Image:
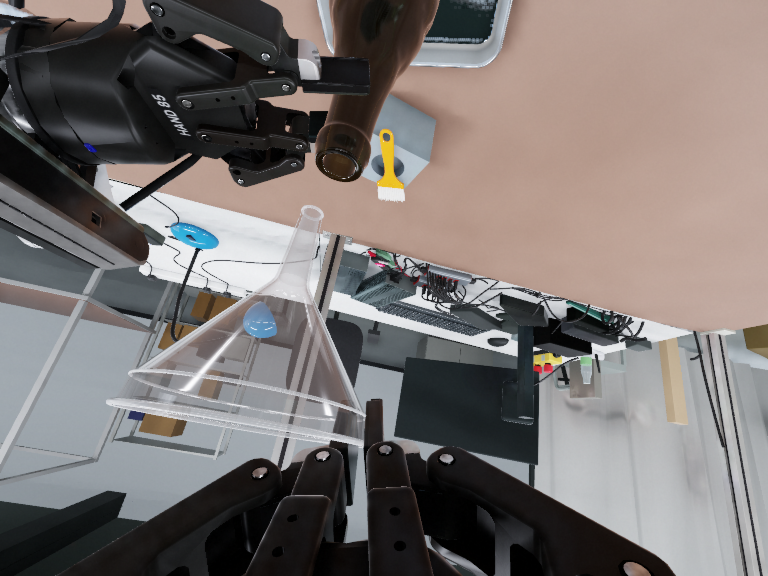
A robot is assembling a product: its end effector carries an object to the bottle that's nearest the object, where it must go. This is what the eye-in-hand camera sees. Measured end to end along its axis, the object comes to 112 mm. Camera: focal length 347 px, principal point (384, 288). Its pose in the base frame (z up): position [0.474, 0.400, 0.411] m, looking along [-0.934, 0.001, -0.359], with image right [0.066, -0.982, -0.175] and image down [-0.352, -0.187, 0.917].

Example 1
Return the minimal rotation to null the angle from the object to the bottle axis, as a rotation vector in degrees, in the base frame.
[-1, -5, 0]

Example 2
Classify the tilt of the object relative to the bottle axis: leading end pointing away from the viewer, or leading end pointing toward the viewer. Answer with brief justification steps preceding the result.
If it were straight, the object would be seen about 60° from end-on
It's seen about 55° from end-on
Its back end leans 60 - 55 = 5° toward the viewer, so its leading end points away from the viewer
So: away

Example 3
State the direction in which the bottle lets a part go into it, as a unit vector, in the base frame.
[0.00, 0.00, -1.00]

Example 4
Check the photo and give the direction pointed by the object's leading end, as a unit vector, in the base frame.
[-0.09, 0.02, -1.00]

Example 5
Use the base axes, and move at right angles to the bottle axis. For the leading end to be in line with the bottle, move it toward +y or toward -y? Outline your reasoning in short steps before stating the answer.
Move to the right ≈ 6.7 mm, along [-0.25, -0.97, 0.00]
Move away from the viewer ≈ 0.2 mm, along [-0.97, 0.25, 0.00]
y: 6.7 × -0.97 + 0.2 × 0.25 = -6.4 mm
So: -y

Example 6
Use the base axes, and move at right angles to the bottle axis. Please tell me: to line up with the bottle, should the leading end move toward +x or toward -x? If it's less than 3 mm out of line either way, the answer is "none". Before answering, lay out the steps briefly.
Move to the right ≈ 6.7 mm, along [-0.25, -0.97, 0.00]
Move away from the viewer ≈ 0.2 mm, along [-0.97, 0.25, 0.00]
x: 6.7 × -0.25 + 0.2 × -0.97 = -1.9 mm
So: none

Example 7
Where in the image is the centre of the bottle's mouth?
(338, 166)

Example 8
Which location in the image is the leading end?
(312, 211)

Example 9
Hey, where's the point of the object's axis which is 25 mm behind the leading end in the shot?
(301, 250)

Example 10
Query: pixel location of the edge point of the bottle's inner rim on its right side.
(355, 172)

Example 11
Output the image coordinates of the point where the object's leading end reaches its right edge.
(323, 215)

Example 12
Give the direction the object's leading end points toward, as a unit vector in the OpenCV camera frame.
[0.15, -0.89, 0.44]

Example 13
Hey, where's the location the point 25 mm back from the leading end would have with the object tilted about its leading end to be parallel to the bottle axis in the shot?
(300, 252)

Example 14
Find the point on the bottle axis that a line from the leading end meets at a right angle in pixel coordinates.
(324, 215)

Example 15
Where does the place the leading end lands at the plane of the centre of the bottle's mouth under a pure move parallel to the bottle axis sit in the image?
(327, 162)
